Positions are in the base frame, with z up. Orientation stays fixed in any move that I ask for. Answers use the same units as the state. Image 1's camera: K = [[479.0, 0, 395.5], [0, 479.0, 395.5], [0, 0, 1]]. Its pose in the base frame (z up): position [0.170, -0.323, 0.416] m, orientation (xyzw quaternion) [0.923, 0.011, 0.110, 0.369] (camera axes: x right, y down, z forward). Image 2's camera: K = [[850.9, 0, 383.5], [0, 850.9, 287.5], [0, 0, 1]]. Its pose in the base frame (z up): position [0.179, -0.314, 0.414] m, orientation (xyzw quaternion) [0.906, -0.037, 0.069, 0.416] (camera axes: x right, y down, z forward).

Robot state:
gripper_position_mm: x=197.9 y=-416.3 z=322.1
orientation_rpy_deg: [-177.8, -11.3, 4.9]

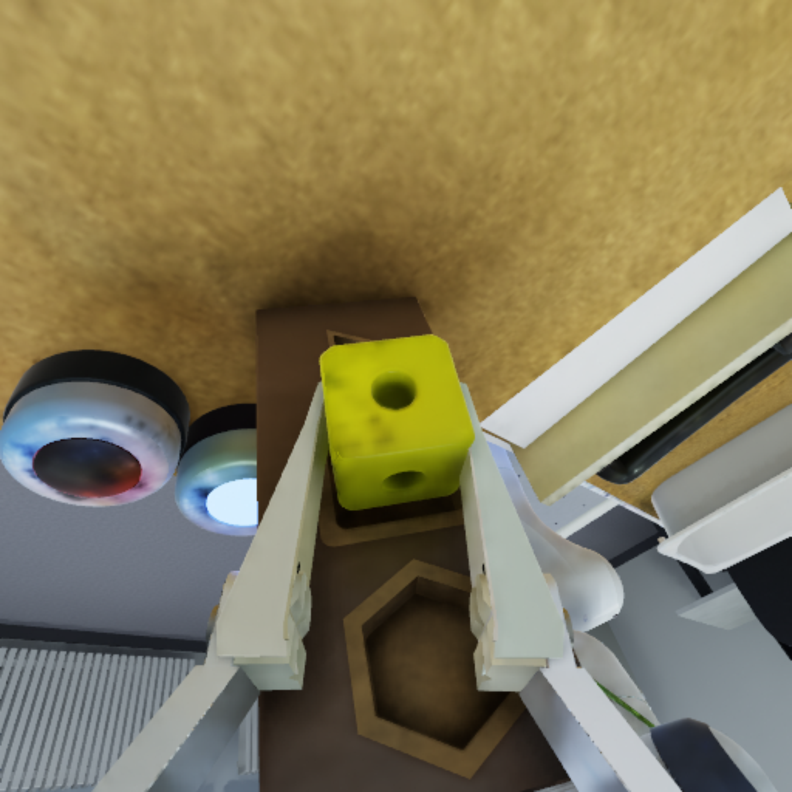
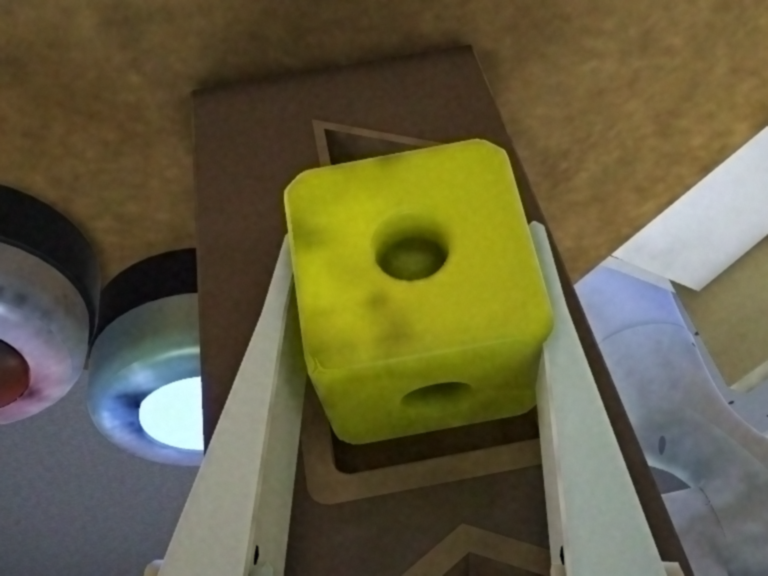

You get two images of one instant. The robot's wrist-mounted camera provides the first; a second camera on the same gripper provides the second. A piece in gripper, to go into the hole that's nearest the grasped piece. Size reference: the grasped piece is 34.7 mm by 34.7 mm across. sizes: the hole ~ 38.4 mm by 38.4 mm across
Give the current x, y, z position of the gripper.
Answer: x=197.9 y=-416.3 z=322.1

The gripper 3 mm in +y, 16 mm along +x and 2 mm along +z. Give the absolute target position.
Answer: x=213.9 y=-413.3 z=324.1

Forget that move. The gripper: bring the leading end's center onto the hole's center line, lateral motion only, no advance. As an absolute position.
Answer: x=197.9 y=-416.3 z=322.4
